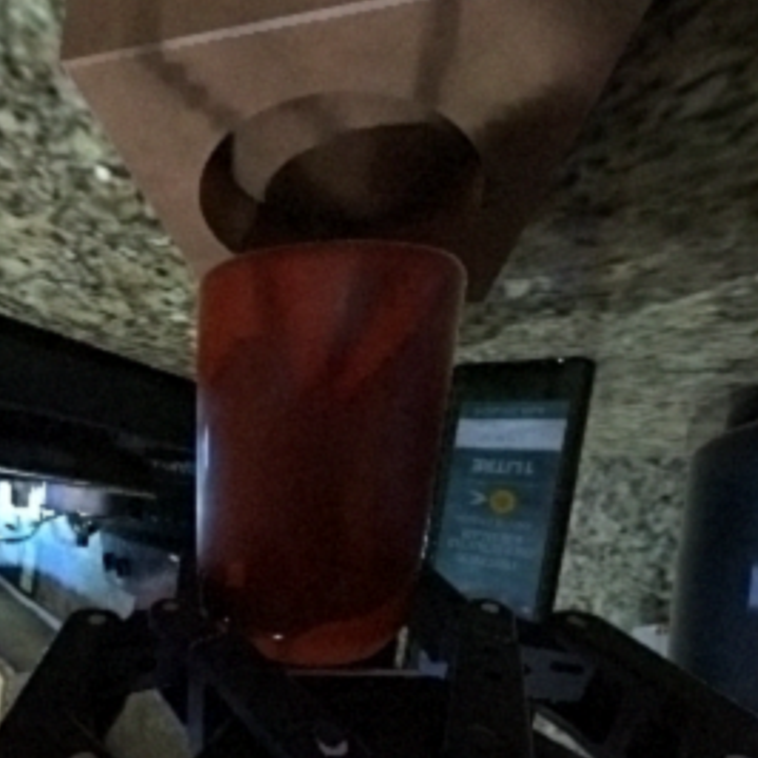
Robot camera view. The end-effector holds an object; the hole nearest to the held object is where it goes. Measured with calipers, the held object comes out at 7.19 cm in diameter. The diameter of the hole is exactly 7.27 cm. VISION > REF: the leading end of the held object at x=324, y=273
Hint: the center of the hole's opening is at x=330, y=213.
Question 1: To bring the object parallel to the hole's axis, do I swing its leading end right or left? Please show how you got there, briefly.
Leading end at x=324, y=273
50 mm back along its center line: x=311, y=451
If it were straight, that would be at x=298, y=450
The difference has a component of 13.6 px right
At about 3.38 px/mm, that's 13.6 / 3.38 = 4.0 mm
Its tail end leans asin(4.0 / 50) = 5° that way, so its leading end points left
Answer: right
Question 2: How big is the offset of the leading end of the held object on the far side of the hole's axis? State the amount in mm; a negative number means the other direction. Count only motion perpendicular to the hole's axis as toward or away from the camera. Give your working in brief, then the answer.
Leading end at x=324, y=273, hole at x=330, y=213
Gap along the axis ≈ 14.4 mm
Pushed straight in, it lands at x=332, y=221
Its miss has a component of 7.6 px to the far side
Scale that way ≈ 2.38 px/mm
Offset = 7.6 / 2.38 = 3.2 mm
Answer: +3.2
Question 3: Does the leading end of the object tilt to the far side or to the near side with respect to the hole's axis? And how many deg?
near side, 16°
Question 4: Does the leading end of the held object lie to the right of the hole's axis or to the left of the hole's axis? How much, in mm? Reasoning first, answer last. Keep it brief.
Leading end at x=324, y=273, hole at x=330, y=213
Gap along the axis ≈ 14.4 mm
Pushed straight in, it lands at x=332, y=221
Its miss has a component of 3.6 px right
Scale that way ≈ 3.68 px/mm
Offset = 3.6 / 3.68 = 1.0 mm
Answer: right, 1.0 mm
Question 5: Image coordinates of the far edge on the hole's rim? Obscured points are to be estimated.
x=320, y=282
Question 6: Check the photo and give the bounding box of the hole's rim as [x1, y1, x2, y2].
[198, 91, 483, 282]
